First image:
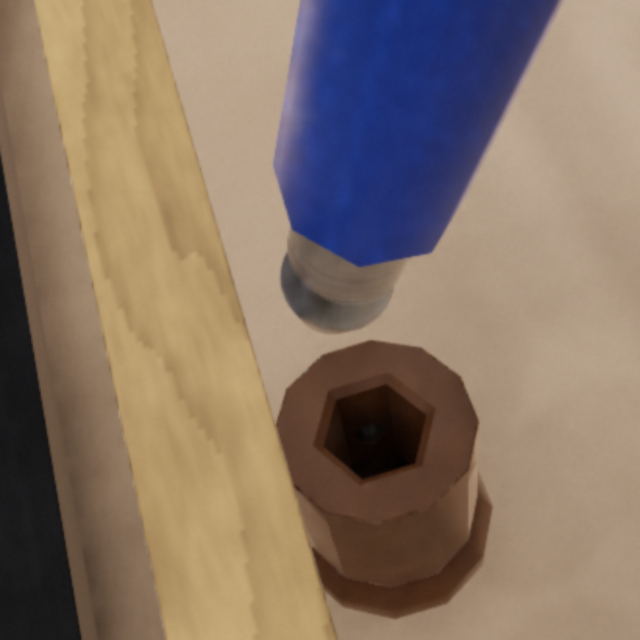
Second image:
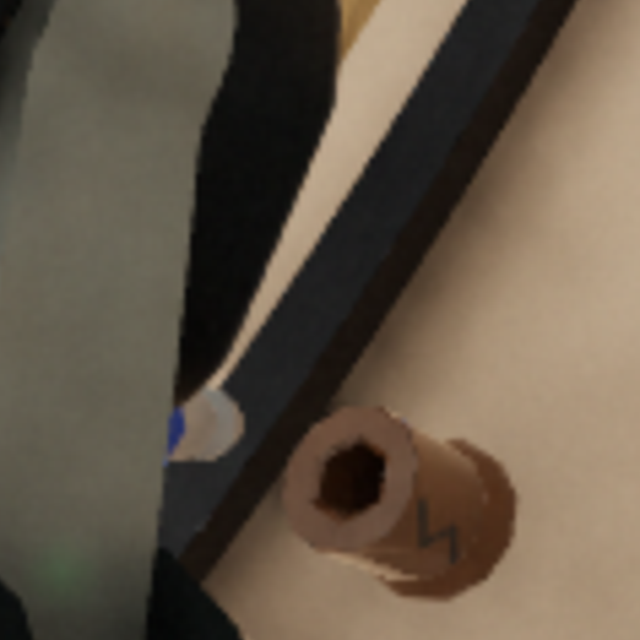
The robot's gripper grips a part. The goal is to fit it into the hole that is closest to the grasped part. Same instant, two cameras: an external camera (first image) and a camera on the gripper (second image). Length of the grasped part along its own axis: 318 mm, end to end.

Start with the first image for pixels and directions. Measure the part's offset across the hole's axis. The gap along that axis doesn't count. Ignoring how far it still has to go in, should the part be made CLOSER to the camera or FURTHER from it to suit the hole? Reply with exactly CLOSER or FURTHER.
FURTHER
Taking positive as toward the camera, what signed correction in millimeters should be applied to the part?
-2.2 mm
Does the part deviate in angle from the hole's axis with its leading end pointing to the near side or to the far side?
Far side
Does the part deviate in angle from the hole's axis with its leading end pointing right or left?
Left
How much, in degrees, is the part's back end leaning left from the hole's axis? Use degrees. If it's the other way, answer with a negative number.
-11
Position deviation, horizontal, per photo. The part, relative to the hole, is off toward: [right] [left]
Left
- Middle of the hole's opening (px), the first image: (370, 427)
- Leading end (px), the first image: (329, 301)
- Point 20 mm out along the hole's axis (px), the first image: (365, 355)
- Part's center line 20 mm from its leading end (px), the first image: (360, 206)
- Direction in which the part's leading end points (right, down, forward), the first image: [-0.08, 0.35, 0.93]
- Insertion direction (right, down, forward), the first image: [0.13, 0.47, 0.87]
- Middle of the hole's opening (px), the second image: (346, 476)
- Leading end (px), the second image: (222, 424)
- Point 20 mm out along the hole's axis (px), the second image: (291, 451)
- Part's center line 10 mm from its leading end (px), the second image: (189, 423)
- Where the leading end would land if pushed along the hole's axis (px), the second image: (327, 472)
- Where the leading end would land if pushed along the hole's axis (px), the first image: (346, 443)
